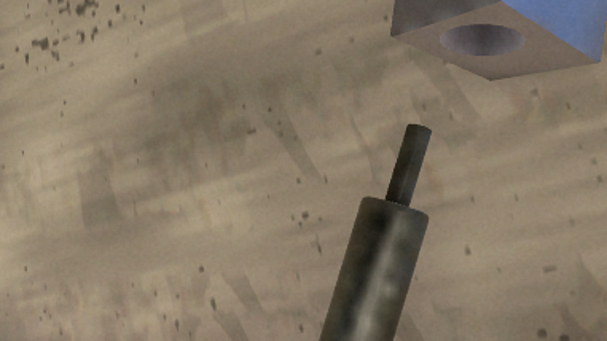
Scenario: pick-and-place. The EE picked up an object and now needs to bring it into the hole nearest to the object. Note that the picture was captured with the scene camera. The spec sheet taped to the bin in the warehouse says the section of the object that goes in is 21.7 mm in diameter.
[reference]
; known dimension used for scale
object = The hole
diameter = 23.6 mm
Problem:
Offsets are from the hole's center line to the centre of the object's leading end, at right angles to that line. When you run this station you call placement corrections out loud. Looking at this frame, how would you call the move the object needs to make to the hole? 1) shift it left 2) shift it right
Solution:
2

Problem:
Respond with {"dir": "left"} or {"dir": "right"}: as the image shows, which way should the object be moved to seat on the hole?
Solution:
{"dir": "right"}

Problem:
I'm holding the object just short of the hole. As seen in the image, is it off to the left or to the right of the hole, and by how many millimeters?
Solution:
To the left, 15 mm

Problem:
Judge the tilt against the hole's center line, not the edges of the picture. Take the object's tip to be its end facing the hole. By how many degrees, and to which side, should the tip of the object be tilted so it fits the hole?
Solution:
9° to the left

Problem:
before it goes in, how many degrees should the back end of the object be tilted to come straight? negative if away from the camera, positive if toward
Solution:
-3°

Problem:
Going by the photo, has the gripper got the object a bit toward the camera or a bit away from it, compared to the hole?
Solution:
A bit away from the camera, 7 mm.

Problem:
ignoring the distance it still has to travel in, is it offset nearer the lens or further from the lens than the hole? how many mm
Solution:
further from the lens, 7 mm
